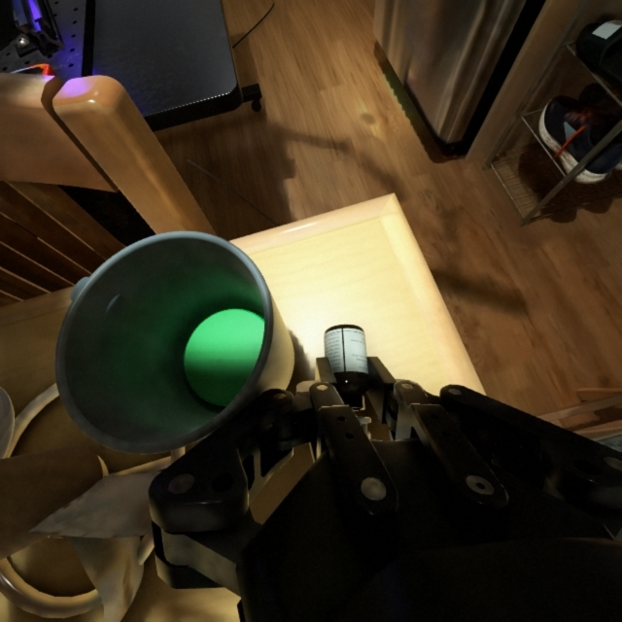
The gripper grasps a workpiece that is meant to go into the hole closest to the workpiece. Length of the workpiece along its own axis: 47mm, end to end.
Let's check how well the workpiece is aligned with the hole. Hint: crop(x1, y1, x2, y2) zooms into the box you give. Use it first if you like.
crop(290, 290, 440, 440)
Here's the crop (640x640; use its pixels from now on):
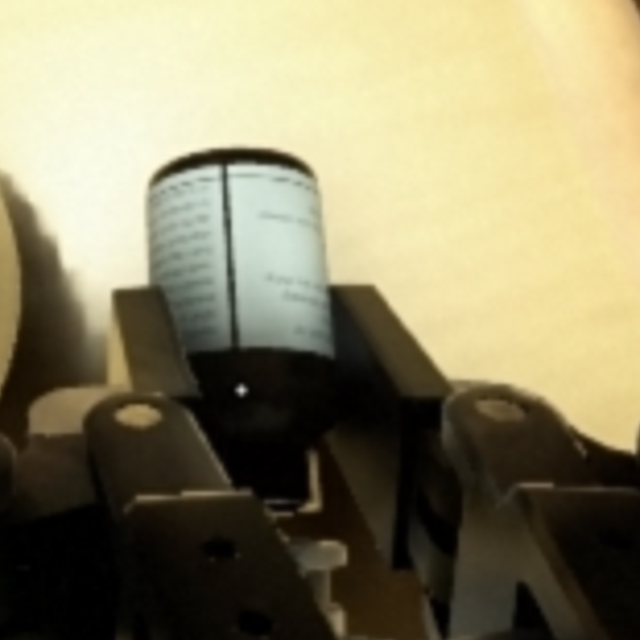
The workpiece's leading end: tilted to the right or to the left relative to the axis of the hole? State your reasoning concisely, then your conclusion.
Leading end at (252, 508)
30 mm back along its center line: (237, 288)
If it were straight, that would be at (245, 281)
The difference has a component of 8.3 px to the left
At about 7.11 px/mm, that's 8.3 / 7.11 = 1.2 mm
Its tail end leans asin(1.2 / 30) = 2° that way, so its leading end points to the right
Answer: Right
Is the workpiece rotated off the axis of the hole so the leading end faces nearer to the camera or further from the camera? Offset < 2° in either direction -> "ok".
Nearer
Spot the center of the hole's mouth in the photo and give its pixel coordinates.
(253, 542)
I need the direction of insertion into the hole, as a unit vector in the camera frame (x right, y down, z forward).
[-0.01, 0.95, -0.31]
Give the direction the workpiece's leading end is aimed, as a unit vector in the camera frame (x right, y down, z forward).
[0.01, 0.90, -0.44]
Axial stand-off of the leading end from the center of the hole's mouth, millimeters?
4.5 mm
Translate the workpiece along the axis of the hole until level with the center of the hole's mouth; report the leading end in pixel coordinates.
(253, 544)
